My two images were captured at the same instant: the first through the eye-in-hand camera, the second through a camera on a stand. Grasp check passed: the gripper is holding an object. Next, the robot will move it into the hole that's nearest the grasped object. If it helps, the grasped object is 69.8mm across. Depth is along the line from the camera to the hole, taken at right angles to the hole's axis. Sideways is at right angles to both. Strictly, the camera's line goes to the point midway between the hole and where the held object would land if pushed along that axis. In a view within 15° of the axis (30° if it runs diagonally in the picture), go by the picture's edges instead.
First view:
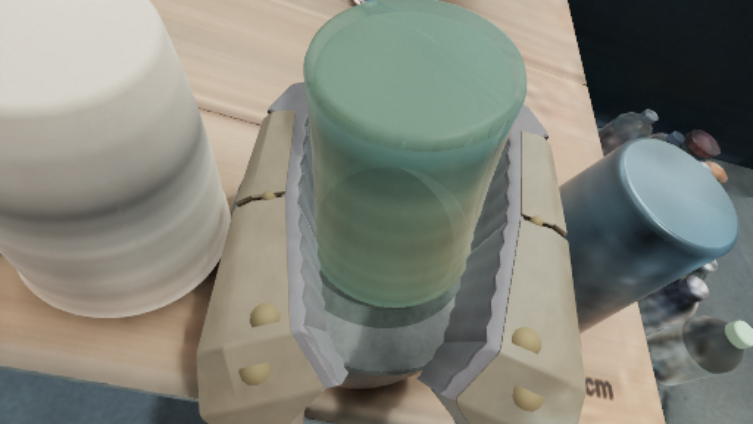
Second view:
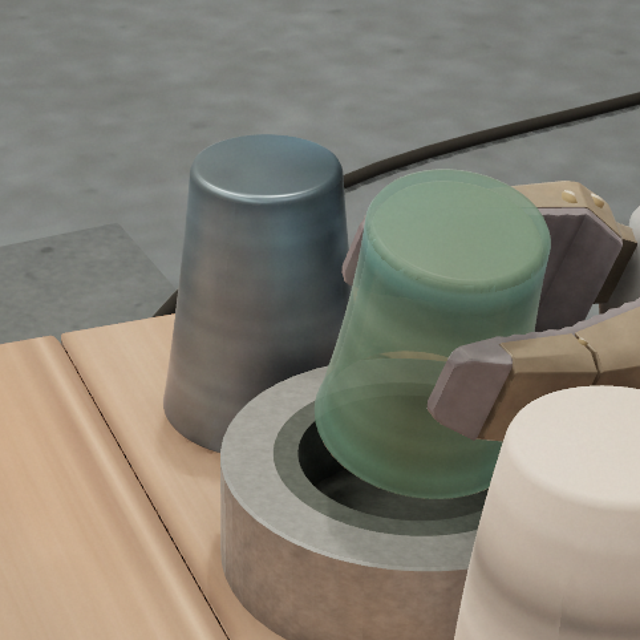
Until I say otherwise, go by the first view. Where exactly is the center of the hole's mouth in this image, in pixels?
(377, 226)
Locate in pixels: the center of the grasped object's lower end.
(391, 228)
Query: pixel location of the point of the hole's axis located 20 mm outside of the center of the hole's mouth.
(391, 204)
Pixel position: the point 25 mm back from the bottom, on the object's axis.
(396, 194)
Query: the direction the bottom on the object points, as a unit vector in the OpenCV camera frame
[-0.04, 0.53, 0.85]
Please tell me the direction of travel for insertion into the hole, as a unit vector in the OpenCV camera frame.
[-0.27, 0.49, 0.83]
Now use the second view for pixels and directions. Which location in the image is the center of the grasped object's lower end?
(420, 421)
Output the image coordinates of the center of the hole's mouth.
(411, 455)
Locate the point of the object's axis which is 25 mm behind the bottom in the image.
(431, 366)
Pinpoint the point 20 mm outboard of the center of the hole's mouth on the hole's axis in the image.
(413, 403)
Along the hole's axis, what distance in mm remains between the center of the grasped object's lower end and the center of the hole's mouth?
9.5 mm
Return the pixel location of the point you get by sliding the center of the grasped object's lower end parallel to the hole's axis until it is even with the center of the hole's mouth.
(419, 445)
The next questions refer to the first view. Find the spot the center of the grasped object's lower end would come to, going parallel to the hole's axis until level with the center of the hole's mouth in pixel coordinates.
(385, 238)
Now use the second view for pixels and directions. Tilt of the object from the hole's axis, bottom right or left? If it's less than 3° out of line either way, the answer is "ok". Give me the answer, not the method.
Left
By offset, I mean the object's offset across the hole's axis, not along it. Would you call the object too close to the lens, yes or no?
No
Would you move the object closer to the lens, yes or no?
Yes
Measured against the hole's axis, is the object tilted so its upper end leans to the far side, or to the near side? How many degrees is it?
Near side, 12°
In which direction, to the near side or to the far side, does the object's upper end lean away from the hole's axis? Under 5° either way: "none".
Near side
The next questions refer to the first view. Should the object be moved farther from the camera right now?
Yes
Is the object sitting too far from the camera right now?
No
